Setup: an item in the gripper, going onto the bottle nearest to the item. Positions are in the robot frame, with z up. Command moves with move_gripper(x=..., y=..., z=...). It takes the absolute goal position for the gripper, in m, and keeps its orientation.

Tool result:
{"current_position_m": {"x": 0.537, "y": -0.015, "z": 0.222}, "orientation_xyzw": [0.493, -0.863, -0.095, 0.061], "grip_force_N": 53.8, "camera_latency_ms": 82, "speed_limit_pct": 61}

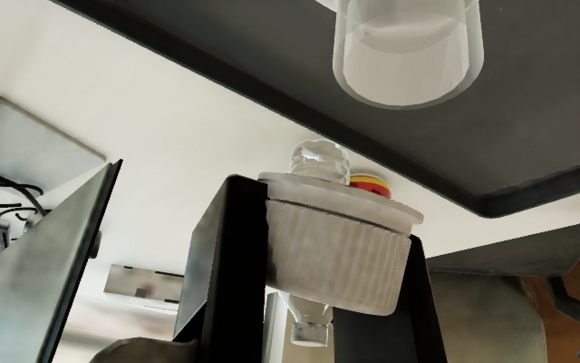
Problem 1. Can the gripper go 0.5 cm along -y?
move_gripper(x=0.537, y=-0.020, z=0.222)
